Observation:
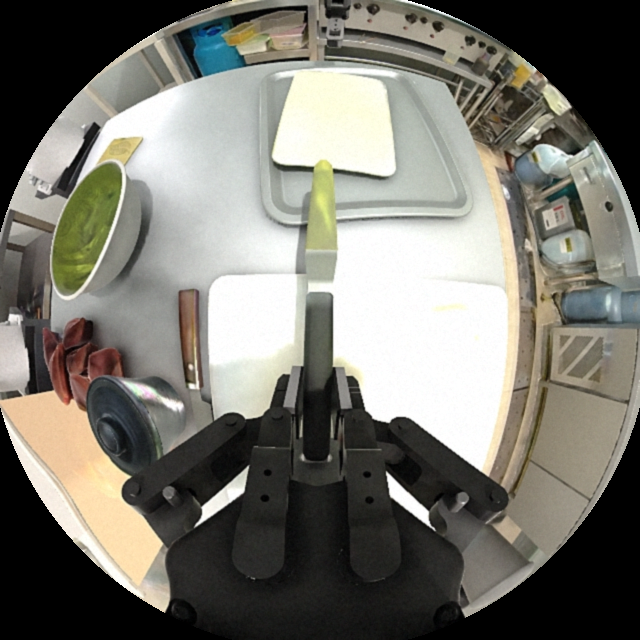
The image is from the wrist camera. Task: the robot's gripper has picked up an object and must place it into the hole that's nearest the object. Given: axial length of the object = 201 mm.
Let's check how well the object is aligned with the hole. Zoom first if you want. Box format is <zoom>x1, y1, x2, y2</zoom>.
<zoom>250, 370, 370, 490</zoom>
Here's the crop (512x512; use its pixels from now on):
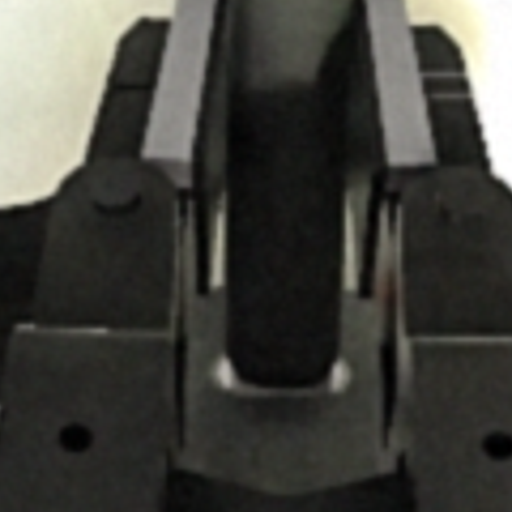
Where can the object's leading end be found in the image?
(281, 377)
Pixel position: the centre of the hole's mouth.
(280, 372)
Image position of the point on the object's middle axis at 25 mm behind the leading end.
(284, 235)
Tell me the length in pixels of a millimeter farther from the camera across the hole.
3.5
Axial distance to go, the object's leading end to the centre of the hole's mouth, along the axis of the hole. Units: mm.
2.0 mm
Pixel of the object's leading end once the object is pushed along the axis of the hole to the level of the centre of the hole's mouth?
(281, 388)
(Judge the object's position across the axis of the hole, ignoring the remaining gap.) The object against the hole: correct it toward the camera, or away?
away
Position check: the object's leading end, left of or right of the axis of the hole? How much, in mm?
0.1 mm right
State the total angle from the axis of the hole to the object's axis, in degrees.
0
